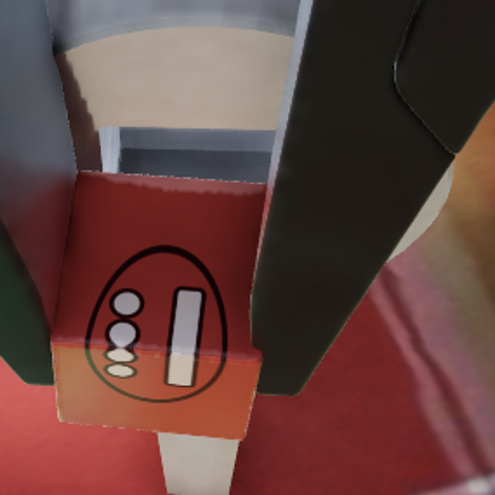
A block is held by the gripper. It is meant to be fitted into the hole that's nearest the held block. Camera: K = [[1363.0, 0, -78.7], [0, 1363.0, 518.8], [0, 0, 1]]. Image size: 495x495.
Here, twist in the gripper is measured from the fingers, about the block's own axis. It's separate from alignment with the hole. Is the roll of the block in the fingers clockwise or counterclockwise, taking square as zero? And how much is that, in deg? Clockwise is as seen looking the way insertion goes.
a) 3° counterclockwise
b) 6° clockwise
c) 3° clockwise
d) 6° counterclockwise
b
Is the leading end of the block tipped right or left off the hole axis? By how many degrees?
0°
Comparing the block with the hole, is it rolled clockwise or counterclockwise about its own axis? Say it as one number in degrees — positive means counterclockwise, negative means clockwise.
-3
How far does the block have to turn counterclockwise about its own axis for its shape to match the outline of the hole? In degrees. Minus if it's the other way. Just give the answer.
3
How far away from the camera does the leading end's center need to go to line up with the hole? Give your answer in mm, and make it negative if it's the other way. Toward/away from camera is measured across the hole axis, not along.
1.5
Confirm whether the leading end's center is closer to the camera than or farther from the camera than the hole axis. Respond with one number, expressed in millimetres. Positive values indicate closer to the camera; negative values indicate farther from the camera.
1.5
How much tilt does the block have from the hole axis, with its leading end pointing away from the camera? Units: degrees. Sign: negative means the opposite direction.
-1
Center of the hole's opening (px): [200, 186]
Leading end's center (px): [173, 226]
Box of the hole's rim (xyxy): [98, 126, 307, 240]
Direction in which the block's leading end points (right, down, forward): [0.17, -0.93, 0.32]
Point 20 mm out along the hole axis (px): [179, 373]
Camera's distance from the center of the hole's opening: 13.7 cm
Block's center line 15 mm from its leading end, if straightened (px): [157, 370]
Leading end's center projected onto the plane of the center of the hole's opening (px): [179, 175]
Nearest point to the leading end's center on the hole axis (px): [194, 237]
